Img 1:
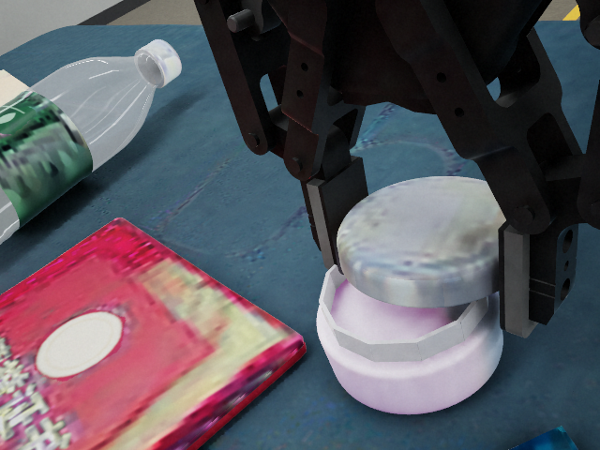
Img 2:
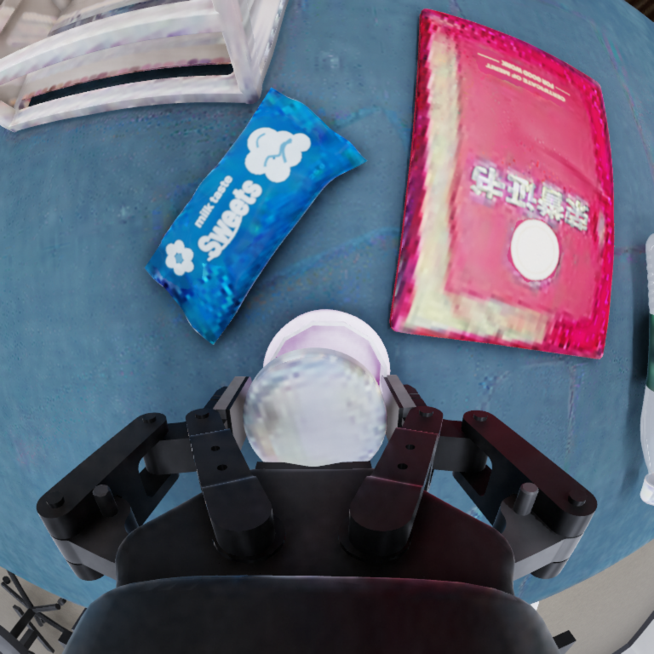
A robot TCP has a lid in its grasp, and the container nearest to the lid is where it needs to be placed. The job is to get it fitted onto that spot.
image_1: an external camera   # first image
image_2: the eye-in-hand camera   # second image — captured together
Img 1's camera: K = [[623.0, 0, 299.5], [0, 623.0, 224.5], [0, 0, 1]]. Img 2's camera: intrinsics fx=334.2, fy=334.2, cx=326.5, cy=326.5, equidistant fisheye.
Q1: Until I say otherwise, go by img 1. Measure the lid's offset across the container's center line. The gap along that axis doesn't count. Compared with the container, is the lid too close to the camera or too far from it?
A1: Too far
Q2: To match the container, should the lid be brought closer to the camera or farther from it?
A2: Closer
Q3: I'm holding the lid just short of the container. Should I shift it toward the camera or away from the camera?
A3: I should shift it toward the camera.
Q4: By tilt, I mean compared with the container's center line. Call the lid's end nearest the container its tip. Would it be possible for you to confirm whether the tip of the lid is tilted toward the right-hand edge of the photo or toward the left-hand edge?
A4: It is tilted toward the left-hand edge.
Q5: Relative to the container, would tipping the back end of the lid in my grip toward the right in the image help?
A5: No
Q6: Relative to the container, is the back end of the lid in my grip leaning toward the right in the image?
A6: Yes
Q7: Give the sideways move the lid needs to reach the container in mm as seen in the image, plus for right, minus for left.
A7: -12.5 mm
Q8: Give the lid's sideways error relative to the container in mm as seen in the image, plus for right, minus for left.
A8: +12.5 mm
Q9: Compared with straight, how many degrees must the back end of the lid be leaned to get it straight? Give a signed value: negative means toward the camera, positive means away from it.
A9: -4°
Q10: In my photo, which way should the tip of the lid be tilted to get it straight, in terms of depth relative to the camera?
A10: Away from the camera
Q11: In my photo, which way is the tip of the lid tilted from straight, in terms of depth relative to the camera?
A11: Toward the camera
